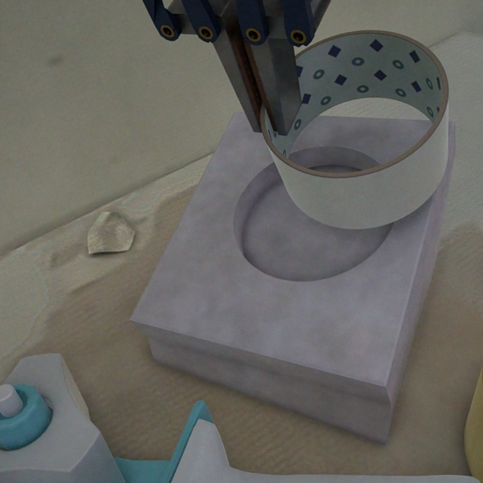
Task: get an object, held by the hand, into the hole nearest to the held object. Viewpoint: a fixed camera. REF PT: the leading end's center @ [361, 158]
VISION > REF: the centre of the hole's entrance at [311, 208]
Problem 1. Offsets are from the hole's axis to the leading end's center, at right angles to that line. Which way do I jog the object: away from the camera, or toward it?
toward
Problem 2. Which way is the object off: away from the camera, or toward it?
away
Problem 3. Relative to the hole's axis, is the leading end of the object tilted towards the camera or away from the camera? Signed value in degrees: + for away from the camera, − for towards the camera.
7
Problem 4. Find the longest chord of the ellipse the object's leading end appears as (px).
167 px
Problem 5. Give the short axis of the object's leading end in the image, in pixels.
132 px
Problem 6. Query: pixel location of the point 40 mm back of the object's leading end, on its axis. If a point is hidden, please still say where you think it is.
[350, 105]
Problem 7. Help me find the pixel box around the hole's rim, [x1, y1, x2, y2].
[233, 146, 397, 281]
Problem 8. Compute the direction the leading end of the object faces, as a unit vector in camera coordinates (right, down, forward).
[0.30, 0.45, 0.84]
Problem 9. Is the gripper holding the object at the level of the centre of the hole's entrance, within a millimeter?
no
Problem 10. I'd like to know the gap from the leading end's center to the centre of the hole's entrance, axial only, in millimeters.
15.7 mm
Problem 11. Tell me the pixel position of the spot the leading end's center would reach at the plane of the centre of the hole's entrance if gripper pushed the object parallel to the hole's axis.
[366, 178]
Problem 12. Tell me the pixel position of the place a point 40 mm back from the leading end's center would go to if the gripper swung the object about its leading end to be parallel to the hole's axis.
[349, 97]
